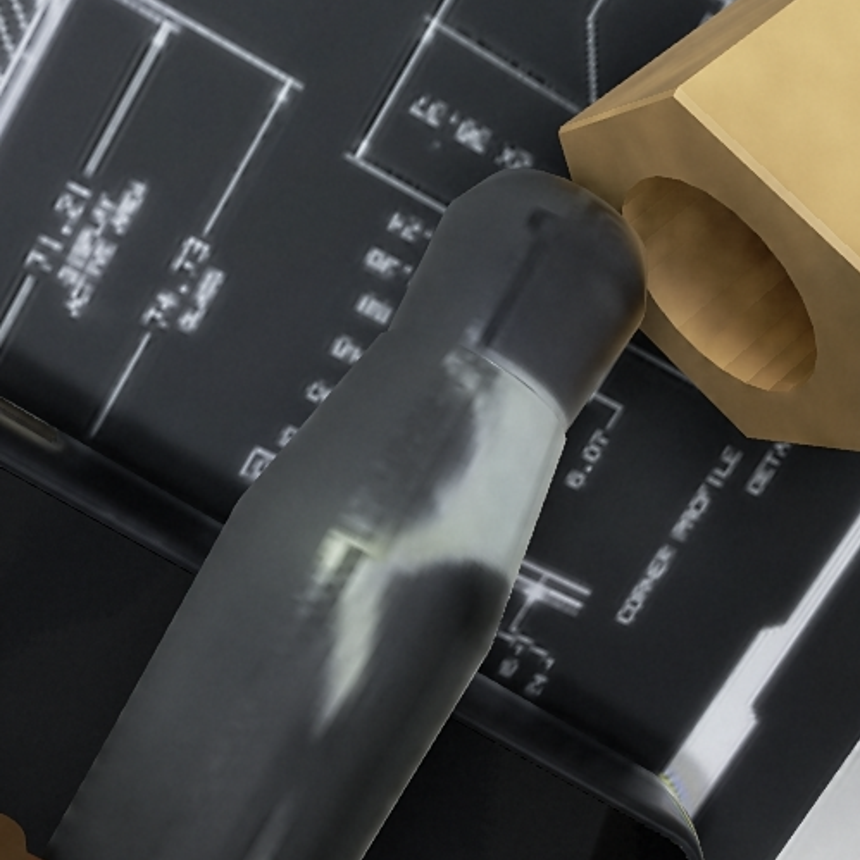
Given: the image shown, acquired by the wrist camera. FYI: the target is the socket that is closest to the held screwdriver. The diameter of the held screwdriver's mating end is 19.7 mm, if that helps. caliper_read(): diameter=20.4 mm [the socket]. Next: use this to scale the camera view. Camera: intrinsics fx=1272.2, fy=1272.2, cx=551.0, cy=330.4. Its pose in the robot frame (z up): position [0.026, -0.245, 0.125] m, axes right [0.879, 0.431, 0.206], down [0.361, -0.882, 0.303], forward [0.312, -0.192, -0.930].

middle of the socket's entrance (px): [714, 287]
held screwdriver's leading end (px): [565, 228]
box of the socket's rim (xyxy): [622, 175, 817, 392]
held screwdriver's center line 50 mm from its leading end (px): [243, 789]
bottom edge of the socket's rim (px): [796, 390]
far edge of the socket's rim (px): [666, 317]
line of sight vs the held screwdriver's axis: 62.7 deg
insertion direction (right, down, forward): [0.73, -0.58, 0.35]
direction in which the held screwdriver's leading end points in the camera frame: [0.45, -0.80, 0.39]
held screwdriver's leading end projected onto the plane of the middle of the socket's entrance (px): [589, 209]
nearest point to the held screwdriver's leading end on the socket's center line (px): [689, 308]
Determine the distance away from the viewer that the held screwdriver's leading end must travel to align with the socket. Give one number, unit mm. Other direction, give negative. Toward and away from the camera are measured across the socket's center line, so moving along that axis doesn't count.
-9
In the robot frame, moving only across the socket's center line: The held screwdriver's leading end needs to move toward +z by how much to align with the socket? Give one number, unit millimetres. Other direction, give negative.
+12
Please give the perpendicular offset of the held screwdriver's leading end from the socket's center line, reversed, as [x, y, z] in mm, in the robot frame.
[8.2, -0.3, 11.8]
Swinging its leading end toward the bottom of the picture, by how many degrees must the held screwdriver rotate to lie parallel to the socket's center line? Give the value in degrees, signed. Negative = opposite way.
+20.3
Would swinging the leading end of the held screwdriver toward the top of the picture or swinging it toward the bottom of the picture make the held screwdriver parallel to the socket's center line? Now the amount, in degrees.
down, 20.3 deg
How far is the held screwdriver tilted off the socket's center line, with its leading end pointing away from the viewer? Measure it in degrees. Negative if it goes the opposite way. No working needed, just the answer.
+4.1
